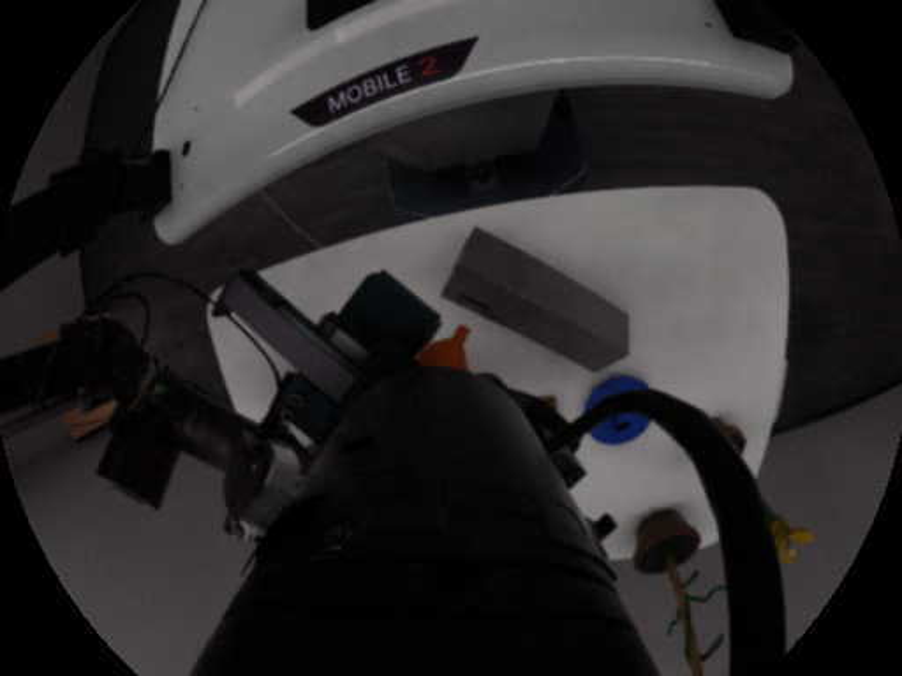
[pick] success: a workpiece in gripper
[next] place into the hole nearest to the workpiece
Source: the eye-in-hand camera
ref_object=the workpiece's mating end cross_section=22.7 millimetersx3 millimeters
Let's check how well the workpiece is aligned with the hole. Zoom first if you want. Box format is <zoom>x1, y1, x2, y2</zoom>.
<zoom>380, 240, 560, 420</zoom>
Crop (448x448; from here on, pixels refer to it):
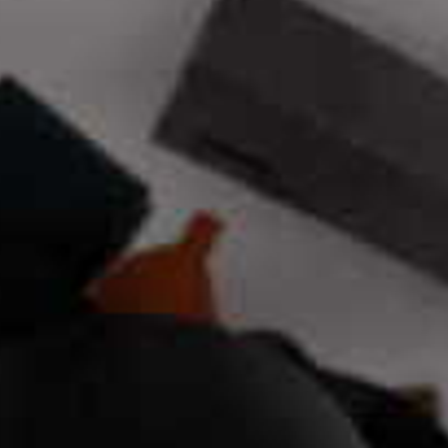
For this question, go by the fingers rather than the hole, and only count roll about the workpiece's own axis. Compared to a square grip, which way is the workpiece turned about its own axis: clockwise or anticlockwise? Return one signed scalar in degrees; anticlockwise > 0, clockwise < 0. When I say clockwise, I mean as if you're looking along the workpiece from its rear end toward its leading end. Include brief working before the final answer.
Across its leading end, its midline runs from [197, 210] to [225, 226]
Square in the fingers, that would run from [199, 208] to [223, 227]
So it's rolled about 12° anticlockwise
Final answer: 12
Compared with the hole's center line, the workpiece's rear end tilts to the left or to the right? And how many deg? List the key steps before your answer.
Leading end at [211, 218]
30 mm back along its center line: [155, 308]
If it were straight, that would be at [175, 320]
The difference has a component of 22.6 px to the left
At about 4.35 px/mm, that's 22.6 / 4.35 = 5.2 mm
Its rear end leans asin(5.2 / 30) = 10° that way, so its leading end points to the right
Final answer: Left, 10 degrees
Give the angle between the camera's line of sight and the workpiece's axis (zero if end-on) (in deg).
55 degrees
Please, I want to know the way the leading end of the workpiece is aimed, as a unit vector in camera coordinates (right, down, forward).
[0.45, -0.71, 0.54]
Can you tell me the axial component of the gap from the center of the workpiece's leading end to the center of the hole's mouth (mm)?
22.9 mm
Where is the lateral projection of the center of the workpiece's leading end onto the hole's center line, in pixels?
[209, 221]
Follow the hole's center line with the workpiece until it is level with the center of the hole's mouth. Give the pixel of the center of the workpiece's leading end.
[235, 150]
